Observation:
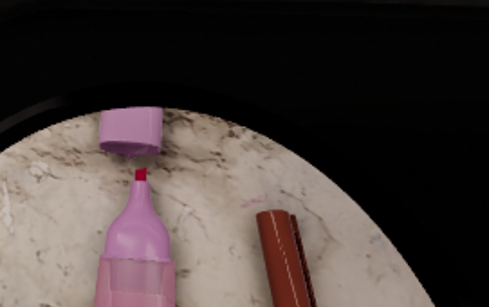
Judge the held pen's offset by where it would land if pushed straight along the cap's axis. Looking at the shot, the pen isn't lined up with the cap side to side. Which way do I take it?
Left

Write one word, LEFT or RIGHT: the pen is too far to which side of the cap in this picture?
RIGHT
